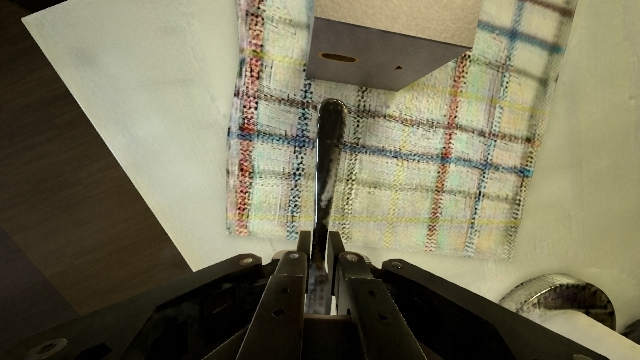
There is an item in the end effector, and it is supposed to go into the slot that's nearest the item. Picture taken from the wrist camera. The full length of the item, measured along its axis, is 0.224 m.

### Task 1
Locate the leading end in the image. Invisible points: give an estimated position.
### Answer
(334, 98)
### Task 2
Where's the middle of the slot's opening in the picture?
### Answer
(338, 57)
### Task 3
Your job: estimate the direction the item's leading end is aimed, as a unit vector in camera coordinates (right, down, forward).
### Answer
[0.10, -0.99, -0.12]
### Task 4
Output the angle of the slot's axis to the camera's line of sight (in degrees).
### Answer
65°
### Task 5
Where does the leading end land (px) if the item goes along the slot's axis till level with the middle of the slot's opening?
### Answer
(337, 60)
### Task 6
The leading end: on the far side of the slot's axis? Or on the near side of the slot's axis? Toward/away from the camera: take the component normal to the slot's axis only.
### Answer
Far side
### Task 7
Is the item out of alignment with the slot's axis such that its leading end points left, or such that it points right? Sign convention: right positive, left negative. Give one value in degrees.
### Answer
0
